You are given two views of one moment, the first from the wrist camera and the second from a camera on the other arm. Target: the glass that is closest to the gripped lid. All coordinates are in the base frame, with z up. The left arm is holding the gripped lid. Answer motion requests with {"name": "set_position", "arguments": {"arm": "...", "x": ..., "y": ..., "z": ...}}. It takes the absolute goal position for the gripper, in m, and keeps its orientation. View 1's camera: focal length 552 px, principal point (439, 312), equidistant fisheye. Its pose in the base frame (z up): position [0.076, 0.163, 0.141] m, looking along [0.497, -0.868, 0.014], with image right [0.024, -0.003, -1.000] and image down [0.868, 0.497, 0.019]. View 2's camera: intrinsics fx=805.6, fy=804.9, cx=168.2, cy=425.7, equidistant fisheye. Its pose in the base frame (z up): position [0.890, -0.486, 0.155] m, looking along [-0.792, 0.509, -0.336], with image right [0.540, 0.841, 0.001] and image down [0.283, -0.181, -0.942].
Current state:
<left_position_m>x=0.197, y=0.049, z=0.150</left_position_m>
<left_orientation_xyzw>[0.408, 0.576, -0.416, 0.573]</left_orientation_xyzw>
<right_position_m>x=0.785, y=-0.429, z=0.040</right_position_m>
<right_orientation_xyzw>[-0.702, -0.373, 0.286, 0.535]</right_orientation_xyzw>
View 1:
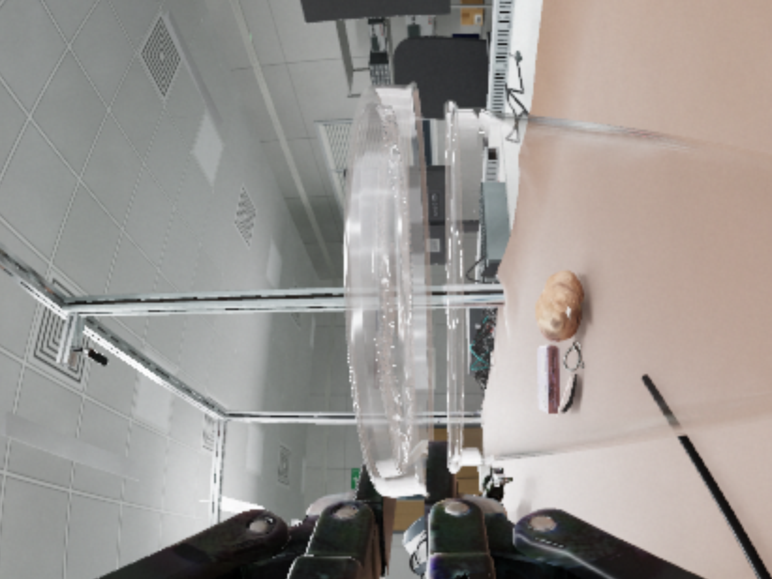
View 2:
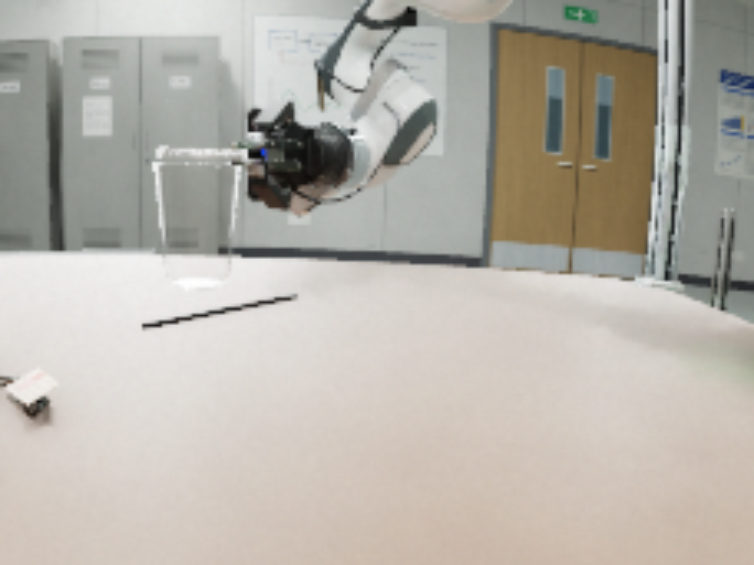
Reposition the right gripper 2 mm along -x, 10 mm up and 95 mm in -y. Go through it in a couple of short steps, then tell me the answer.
Now at x=0.785, y=-0.429, z=0.040
Move by x=-0.002, y=-0.095, z=0.010
x: 0.785 - 0.002 = 0.783
y: -0.429 - 0.095 = -0.524
z: 0.040 + 0.010 = 0.050
So: {"name": "set_position", "arguments": {"arm": "right", "x": 0.783, "y": -0.524, "z": 0.050}}
